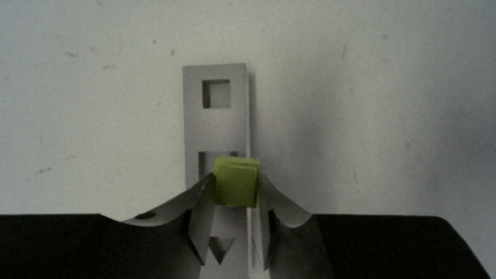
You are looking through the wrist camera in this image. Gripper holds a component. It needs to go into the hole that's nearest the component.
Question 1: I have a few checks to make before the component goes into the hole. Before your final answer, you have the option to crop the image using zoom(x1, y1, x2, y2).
zoom(180, 60, 340, 220)
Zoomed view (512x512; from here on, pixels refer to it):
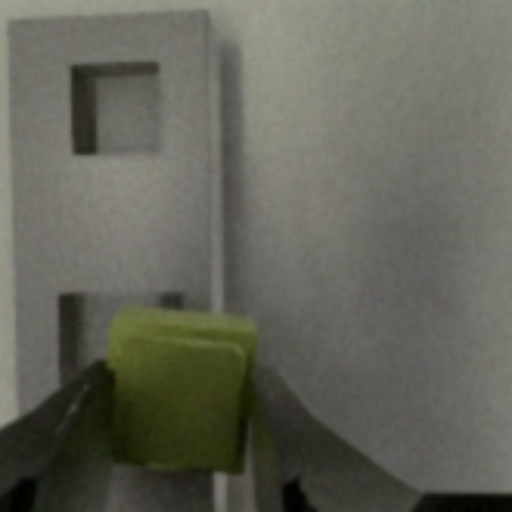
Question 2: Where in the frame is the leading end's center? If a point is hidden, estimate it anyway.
(182, 374)
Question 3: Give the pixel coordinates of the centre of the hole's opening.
(120, 355)
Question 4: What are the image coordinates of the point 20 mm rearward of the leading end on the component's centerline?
(177, 399)
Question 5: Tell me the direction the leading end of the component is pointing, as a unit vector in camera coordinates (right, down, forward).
[-0.01, -0.08, 1.00]
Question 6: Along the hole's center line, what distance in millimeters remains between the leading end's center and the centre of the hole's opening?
Unclear from this far: probably 0 to 10 mm. A closer look would settle it.
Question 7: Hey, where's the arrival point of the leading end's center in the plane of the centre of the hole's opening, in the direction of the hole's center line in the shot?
(186, 368)
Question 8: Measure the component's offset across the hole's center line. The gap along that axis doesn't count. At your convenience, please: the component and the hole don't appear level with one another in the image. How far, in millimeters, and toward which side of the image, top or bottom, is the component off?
Toward the bottom, 3.0 mm
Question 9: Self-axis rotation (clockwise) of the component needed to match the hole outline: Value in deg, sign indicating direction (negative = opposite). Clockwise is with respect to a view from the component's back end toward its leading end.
-7
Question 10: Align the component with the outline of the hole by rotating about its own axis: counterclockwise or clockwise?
counterclockwise
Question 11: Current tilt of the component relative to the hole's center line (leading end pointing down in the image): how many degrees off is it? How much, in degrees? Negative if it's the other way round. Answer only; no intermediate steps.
-3
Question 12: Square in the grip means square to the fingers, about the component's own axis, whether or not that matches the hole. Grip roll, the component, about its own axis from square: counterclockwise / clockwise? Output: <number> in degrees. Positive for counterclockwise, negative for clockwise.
-5
